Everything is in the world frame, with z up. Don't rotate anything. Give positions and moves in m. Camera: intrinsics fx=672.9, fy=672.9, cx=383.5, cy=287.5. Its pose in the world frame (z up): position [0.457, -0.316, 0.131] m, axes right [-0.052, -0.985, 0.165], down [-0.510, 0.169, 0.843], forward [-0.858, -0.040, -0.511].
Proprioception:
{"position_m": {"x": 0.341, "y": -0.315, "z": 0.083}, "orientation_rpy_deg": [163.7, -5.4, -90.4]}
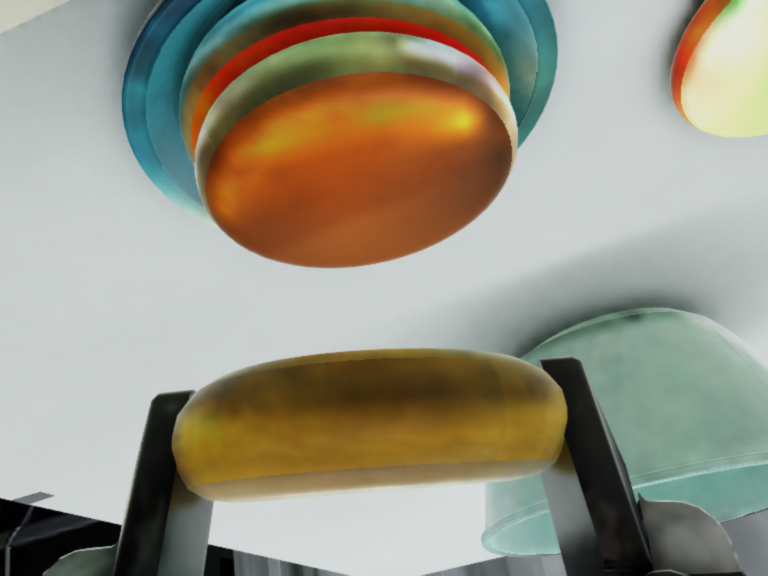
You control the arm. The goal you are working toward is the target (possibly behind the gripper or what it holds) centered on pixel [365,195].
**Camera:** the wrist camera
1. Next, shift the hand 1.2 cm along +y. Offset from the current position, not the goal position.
{"x": 0.000, "y": 0.012, "z": 0.000}

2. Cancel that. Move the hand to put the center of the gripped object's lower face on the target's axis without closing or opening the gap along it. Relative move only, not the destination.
{"x": -0.004, "y": -0.006, "z": 0.000}
